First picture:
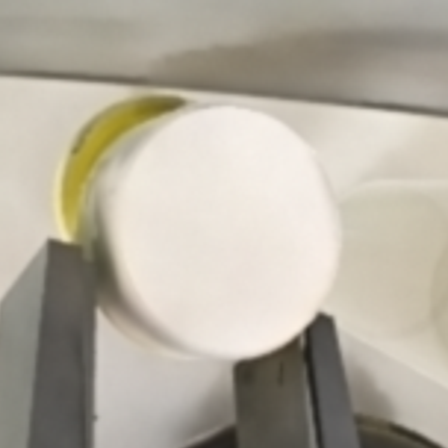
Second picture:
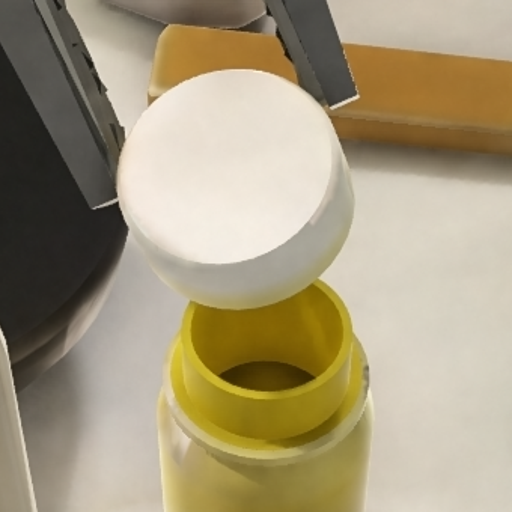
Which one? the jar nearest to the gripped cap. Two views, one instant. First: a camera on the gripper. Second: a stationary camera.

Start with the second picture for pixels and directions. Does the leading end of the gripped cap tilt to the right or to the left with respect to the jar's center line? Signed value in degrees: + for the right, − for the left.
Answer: 11

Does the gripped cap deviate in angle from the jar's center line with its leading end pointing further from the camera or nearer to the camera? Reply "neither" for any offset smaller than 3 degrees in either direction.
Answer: Further

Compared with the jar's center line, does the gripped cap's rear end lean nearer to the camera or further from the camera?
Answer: Nearer

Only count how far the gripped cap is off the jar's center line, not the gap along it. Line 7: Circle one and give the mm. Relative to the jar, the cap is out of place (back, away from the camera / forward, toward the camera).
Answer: Back, away from the camera, 4 mm
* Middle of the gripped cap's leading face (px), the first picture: (187, 237)
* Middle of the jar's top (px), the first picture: (168, 197)
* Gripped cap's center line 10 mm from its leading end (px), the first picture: (221, 230)
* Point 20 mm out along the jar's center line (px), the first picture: (181, 199)
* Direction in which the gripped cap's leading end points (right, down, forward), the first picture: [-0.33, 0.00, 0.94]
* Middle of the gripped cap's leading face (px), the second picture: (246, 211)
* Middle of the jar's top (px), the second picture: (267, 330)
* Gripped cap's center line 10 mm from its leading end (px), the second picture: (231, 178)
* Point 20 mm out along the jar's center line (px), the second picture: (268, 242)
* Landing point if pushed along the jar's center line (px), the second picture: (246, 310)
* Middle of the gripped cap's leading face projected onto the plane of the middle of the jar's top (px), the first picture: (172, 230)
